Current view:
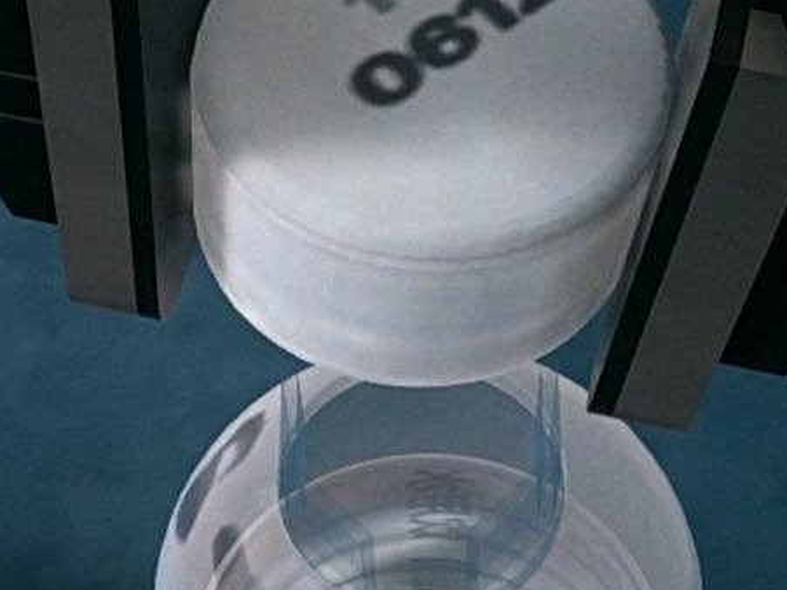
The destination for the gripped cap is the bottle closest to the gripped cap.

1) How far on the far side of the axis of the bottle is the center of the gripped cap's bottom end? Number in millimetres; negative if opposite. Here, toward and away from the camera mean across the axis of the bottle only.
0.3
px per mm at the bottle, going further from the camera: 10.5
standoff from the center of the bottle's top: 30.8 mm
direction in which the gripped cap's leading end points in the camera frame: [0.05, 0.43, 0.90]
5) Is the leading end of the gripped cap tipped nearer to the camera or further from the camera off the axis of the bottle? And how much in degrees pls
nearer, 4.2 degrees
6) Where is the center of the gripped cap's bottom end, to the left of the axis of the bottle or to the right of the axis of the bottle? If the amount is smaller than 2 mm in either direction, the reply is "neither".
neither
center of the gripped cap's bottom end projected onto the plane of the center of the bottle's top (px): (416, 412)
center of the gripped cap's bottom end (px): (411, 211)
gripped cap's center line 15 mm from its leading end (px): (432, 63)
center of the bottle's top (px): (418, 415)
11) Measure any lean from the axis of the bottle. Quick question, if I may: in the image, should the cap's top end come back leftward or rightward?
It should come back 5.8° leftward.
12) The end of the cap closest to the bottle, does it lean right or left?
It leans left.
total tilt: 7.2 degrees
